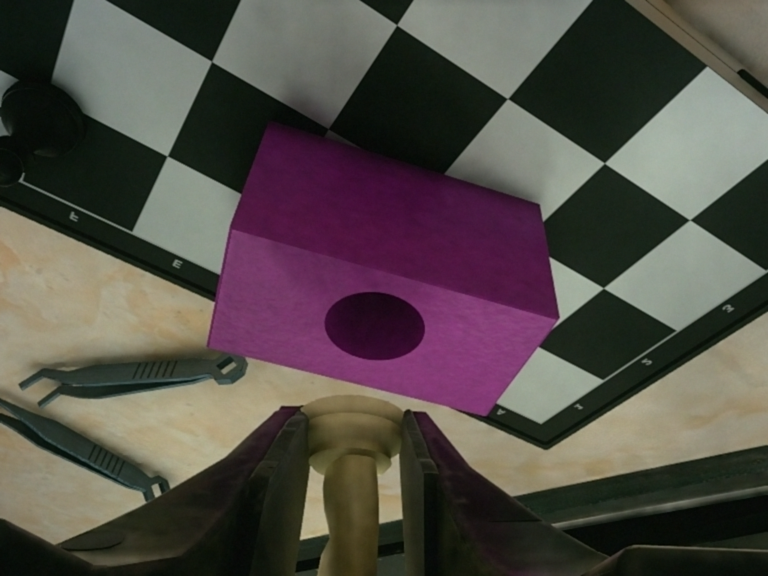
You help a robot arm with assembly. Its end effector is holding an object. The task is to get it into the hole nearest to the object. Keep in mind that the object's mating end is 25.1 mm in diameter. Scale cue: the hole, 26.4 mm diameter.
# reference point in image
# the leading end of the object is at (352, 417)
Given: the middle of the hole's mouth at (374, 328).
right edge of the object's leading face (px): (407, 419)
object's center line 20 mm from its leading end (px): (348, 506)
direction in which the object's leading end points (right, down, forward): [0.01, -0.82, 0.57]
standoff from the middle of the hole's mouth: 30 mm
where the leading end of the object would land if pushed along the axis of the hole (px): (363, 321)

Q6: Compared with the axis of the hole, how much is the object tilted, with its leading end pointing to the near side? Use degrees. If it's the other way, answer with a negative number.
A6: 11

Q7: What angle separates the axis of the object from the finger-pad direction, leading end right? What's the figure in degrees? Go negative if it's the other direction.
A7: 0

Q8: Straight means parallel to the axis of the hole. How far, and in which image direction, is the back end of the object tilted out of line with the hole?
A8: 4° to the right

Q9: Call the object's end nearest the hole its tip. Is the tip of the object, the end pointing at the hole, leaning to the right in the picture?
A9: No

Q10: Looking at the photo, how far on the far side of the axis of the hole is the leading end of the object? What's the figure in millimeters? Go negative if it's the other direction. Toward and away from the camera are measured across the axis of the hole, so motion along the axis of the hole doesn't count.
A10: -2
